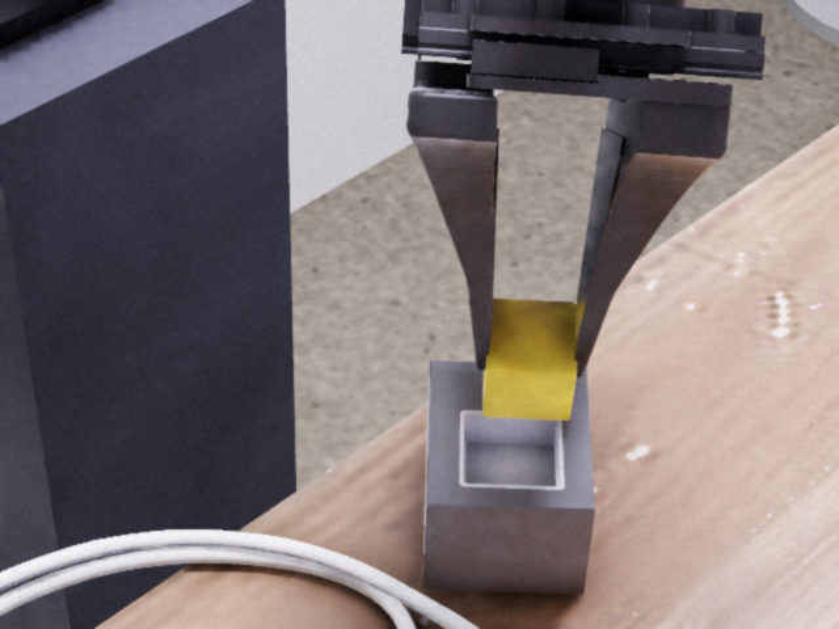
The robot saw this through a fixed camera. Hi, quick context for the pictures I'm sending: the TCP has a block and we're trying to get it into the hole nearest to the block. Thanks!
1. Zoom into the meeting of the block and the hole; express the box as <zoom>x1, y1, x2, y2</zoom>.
<zoom>370, 210, 700, 540</zoom>
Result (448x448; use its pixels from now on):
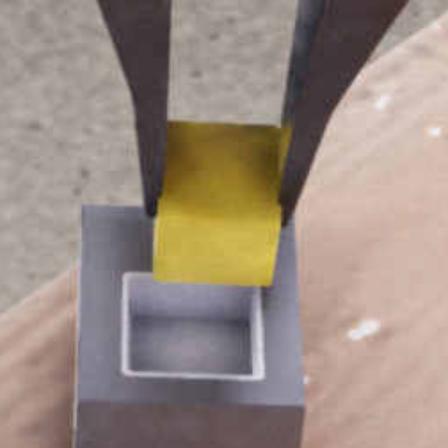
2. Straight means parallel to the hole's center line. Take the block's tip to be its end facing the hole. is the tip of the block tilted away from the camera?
yes
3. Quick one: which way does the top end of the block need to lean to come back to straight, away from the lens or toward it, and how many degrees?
Away from the lens, 11°
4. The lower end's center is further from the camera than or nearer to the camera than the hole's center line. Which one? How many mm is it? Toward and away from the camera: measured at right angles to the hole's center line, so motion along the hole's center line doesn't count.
21.2 mm further
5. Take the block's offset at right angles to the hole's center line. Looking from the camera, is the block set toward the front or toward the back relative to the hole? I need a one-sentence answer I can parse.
It is set toward the back.
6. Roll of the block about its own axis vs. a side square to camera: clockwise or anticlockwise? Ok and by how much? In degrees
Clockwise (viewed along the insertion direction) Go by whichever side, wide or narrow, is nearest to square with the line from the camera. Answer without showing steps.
5 degrees anticlockwise
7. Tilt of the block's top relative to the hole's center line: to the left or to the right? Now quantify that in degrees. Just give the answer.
1 degree right
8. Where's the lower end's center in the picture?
[212, 236]
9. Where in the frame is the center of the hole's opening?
[192, 325]
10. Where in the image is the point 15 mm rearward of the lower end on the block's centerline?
[217, 196]
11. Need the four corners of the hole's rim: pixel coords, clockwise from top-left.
[128, 276], [254, 280], [258, 375], [127, 371]
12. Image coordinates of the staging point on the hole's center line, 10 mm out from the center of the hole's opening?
[195, 292]
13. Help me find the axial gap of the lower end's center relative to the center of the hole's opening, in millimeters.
5.2
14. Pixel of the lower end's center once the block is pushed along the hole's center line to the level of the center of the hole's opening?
[210, 253]
